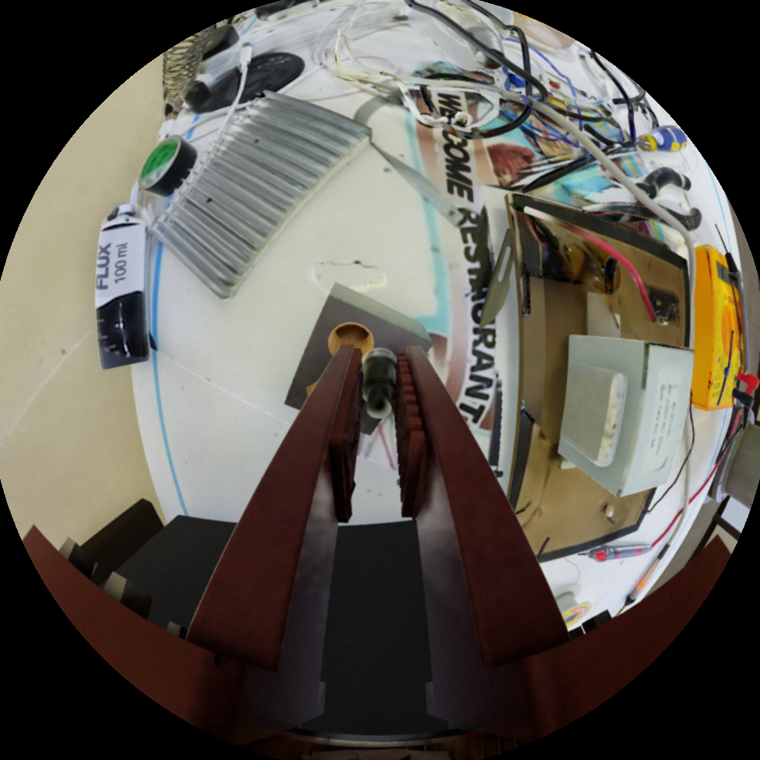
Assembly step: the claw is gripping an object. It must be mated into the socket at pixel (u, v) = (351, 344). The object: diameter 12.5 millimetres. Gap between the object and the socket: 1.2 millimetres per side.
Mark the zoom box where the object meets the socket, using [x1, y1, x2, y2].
[320, 270, 480, 430]
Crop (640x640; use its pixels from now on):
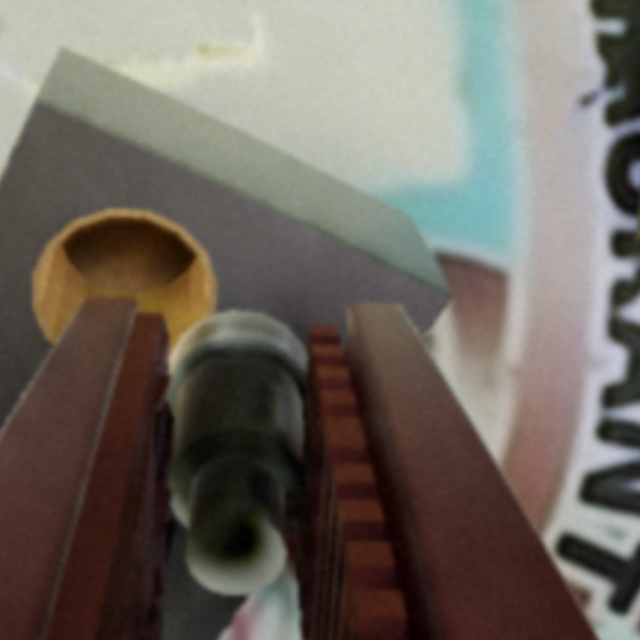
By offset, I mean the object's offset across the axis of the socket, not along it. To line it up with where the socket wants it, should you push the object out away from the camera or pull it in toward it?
Pull in
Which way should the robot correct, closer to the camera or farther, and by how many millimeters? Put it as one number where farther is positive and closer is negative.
-6 mm
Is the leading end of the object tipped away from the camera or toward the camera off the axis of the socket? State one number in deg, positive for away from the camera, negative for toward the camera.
3.1
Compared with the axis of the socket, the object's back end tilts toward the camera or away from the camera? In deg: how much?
Toward, 3.1°
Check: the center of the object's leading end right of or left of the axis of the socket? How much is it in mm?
Right, 10 mm
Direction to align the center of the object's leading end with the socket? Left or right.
Left
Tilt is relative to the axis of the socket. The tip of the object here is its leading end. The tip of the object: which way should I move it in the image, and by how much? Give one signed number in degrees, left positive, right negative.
3.6°
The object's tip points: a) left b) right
b
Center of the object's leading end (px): (239, 371)
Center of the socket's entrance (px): (124, 296)
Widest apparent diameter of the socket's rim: 171 px
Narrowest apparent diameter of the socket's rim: 152 px
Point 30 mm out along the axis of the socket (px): (105, 495)
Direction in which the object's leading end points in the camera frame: [0.01, -0.49, 0.87]
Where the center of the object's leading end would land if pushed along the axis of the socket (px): (238, 357)
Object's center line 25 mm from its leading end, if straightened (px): (258, 546)
